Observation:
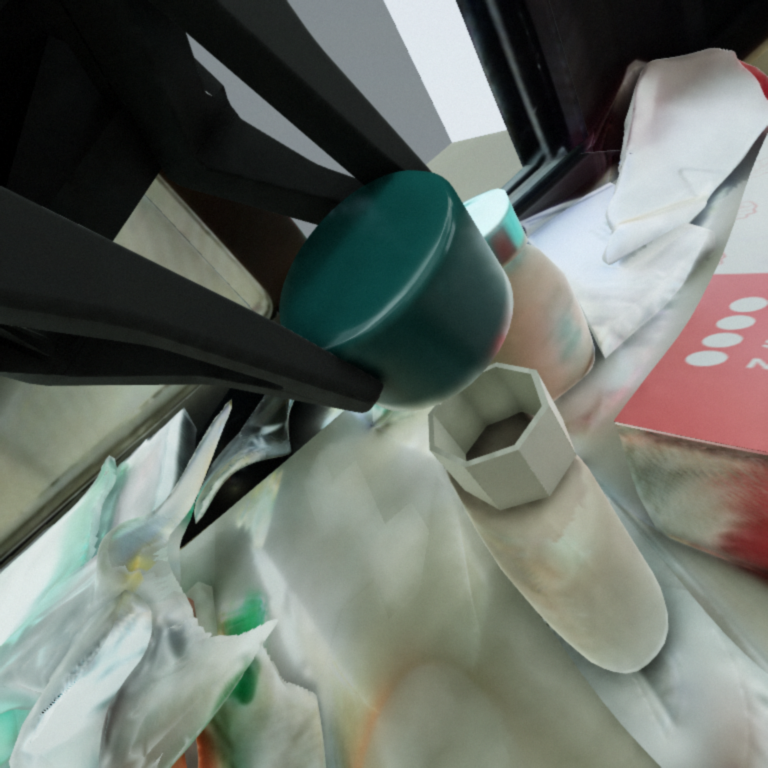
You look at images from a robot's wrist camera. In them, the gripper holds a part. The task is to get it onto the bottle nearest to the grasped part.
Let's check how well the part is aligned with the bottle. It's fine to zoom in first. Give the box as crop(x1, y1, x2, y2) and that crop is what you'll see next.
crop(150, 120, 580, 550)
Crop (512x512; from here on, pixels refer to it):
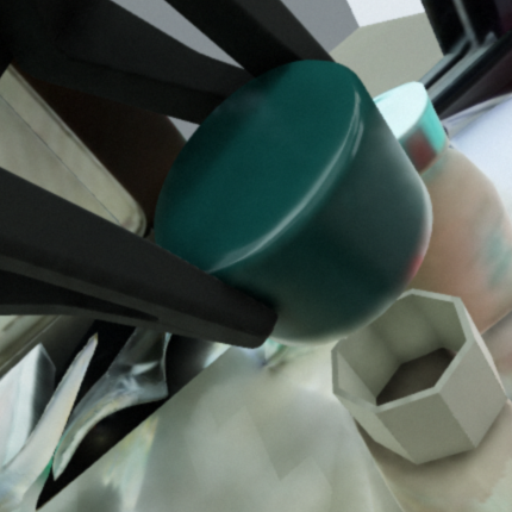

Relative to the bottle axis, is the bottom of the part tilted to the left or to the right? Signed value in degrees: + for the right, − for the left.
7

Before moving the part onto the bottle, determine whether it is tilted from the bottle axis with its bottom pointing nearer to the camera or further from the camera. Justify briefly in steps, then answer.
If it were straight, the part would be seen about 61° from end-on
It's seen about 47° from end-on
Its upper end leans 61 - 47 = 14° nearer to the camera, so its bottom points further from the camera
So: Further
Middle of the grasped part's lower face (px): [325, 246]
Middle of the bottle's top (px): [395, 345]
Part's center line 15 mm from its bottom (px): [272, 192]
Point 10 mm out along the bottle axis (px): [372, 311]
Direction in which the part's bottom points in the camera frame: [0.58, 0.42, 0.70]

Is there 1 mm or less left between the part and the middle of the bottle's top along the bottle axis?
No
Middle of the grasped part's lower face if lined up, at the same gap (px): [327, 246]
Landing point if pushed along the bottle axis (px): [394, 345]
